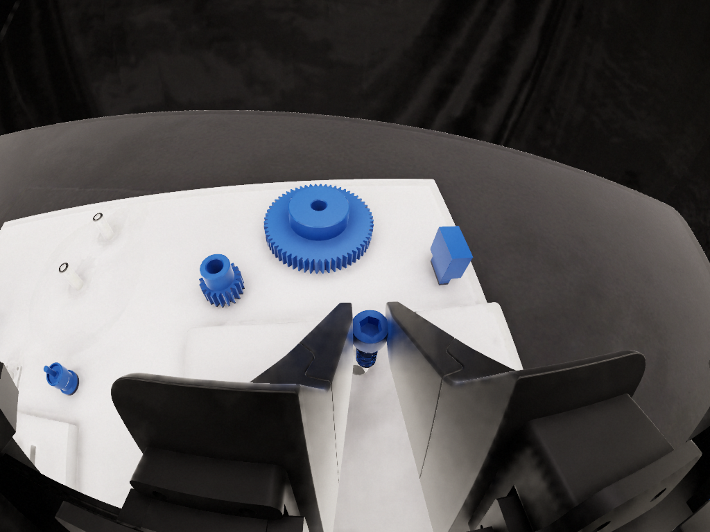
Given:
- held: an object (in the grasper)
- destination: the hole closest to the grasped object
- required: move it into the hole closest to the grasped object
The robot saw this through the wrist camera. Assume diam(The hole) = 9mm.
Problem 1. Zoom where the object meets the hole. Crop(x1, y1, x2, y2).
crop(310, 300, 410, 400)
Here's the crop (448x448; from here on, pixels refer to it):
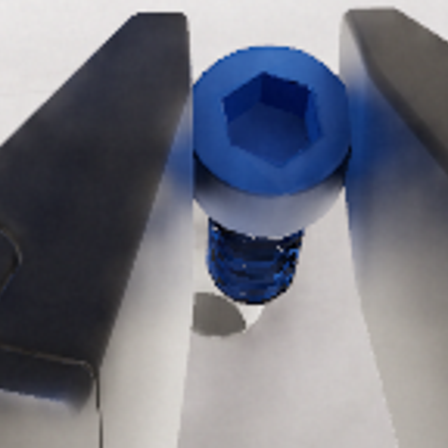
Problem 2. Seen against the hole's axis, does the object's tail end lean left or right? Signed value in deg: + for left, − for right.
4
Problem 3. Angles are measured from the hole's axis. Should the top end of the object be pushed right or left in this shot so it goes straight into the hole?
Right.
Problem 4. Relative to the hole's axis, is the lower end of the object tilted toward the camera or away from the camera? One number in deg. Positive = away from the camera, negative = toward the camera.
-1
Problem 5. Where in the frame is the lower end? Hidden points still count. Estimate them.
[251, 263]
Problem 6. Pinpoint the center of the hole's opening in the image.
[216, 290]
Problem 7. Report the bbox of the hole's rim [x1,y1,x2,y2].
[168, 244, 264, 336]
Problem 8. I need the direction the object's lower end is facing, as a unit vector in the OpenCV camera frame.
[-0.02, 0.62, 0.78]
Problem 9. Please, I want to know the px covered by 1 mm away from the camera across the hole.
10.1
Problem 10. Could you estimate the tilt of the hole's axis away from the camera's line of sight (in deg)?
20°
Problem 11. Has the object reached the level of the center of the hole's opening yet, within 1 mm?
no
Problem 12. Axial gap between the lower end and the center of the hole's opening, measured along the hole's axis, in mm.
7.3 mm
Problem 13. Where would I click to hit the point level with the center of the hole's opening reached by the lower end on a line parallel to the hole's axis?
[242, 290]
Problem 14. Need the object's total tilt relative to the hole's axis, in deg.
4°
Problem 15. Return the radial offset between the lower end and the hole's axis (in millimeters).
2.4 mm
